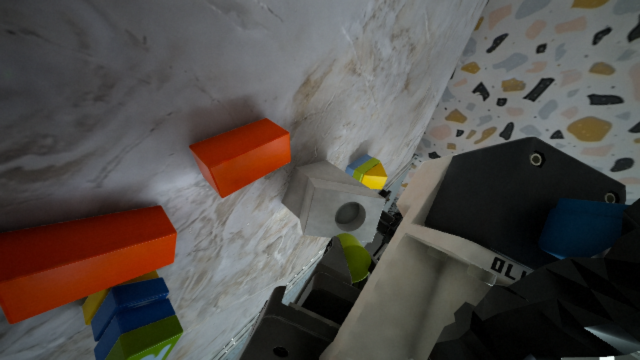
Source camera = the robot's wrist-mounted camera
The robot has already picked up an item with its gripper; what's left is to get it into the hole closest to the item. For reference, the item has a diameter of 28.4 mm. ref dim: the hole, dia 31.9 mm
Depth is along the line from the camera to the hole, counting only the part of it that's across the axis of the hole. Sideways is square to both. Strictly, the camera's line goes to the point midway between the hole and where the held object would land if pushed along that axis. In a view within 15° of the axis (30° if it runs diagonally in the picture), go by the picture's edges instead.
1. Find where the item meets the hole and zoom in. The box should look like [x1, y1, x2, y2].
[270, 190, 390, 310]
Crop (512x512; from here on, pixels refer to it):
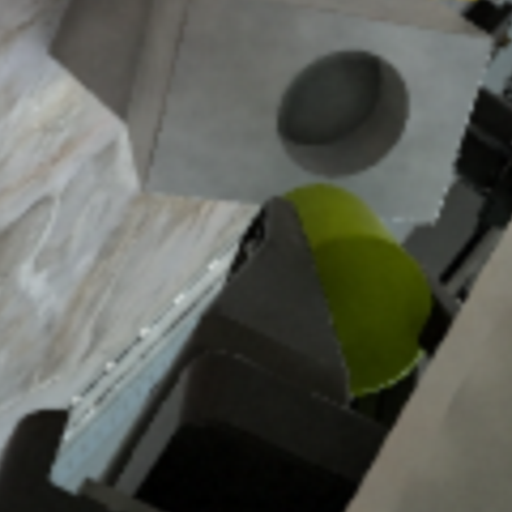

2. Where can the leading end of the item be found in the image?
(318, 246)

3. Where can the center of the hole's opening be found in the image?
(344, 115)

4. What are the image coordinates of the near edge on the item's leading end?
(282, 193)

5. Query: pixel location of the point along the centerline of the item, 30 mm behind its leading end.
(346, 299)

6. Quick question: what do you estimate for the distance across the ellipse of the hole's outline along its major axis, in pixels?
139 px

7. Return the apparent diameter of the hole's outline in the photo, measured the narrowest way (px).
119 px

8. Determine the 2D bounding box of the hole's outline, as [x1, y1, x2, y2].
[277, 50, 408, 177]

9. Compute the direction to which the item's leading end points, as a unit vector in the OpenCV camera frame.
[-0.05, 0.02, 1.00]

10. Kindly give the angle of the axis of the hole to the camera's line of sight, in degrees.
33 deg

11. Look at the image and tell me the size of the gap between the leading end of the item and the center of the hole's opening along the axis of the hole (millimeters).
12.3 mm

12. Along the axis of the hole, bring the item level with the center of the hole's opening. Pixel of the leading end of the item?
(301, 216)

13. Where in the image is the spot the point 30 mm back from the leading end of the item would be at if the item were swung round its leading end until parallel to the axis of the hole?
(369, 340)

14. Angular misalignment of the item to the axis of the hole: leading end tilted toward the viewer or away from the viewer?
Away

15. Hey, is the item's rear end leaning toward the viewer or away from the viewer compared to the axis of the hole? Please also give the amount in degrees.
Toward, 18 deg

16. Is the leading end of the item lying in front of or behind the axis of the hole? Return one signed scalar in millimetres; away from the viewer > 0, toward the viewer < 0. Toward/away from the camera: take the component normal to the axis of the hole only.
16.4

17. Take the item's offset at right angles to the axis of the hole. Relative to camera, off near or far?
Far
